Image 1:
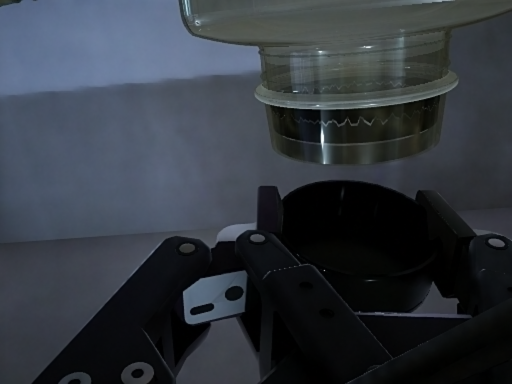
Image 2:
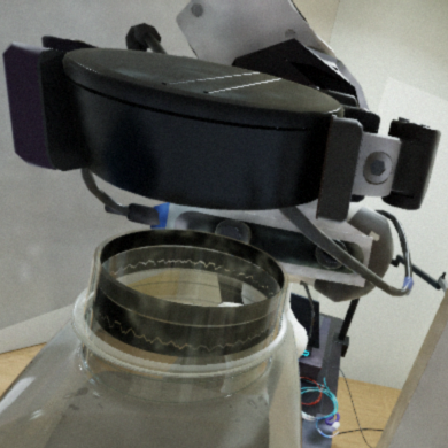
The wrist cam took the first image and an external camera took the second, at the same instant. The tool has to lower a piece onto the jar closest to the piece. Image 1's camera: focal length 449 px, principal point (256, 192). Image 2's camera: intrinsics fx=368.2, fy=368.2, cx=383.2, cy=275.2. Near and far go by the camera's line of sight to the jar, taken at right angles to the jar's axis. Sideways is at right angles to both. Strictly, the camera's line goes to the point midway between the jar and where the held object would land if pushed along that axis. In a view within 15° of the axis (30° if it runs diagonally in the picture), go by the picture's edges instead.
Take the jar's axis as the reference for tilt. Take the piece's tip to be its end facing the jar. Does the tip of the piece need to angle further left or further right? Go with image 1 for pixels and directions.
Further left
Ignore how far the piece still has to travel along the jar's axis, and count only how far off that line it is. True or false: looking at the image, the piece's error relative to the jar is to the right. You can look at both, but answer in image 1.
True
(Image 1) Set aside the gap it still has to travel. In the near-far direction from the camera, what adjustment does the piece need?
Move it nearer the camera.
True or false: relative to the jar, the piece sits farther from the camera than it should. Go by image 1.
True
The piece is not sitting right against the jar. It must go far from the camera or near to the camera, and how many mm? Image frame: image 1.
Near to the camera, by 2.7 mm.
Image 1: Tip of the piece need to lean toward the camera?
No
